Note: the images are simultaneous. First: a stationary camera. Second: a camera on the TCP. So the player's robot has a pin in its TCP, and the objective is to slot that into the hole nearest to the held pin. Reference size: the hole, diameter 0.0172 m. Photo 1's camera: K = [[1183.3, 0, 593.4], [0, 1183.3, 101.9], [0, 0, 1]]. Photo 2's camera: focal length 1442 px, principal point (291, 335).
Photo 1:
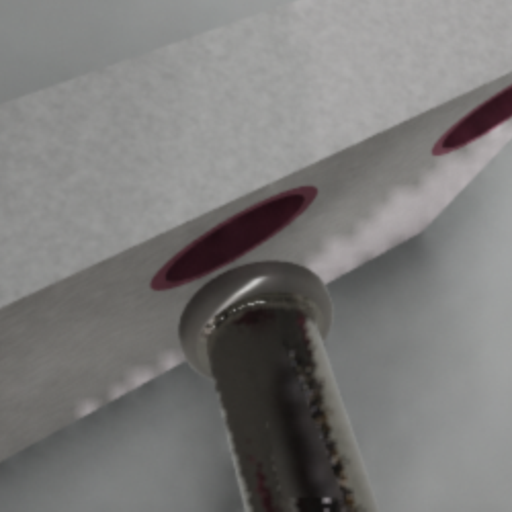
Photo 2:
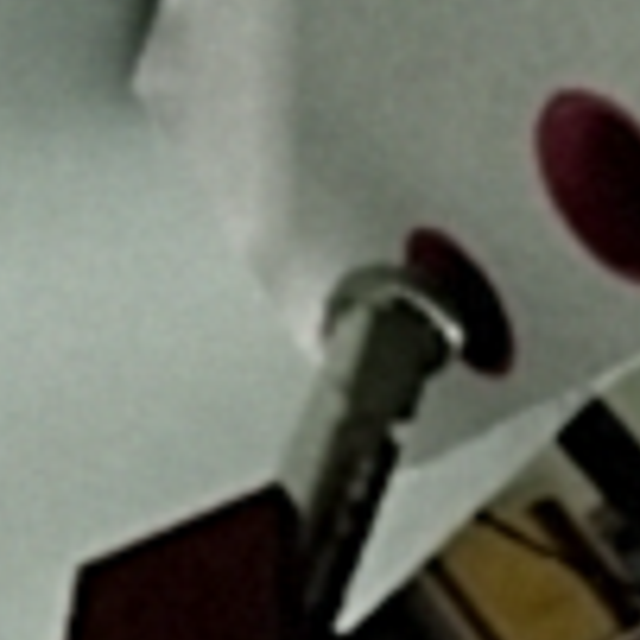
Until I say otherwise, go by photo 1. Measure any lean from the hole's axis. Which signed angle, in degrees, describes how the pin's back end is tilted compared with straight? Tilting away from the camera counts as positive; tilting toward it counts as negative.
-35°
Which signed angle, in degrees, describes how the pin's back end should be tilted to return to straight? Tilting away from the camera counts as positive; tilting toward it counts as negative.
+35°
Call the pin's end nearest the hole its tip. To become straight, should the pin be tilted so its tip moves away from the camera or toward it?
It should be tilted so its tip moves toward the camera.
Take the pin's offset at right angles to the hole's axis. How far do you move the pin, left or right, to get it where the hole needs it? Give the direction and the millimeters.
2.6 mm right
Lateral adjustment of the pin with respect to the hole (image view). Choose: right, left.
Right
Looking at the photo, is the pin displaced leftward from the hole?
Yes
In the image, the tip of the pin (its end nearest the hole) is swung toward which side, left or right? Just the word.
right
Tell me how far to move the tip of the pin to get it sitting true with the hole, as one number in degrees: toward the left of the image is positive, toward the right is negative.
10°
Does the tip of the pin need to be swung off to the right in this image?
No.
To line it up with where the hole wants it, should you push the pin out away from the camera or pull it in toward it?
Pull in
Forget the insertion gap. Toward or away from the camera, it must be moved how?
Toward the camera
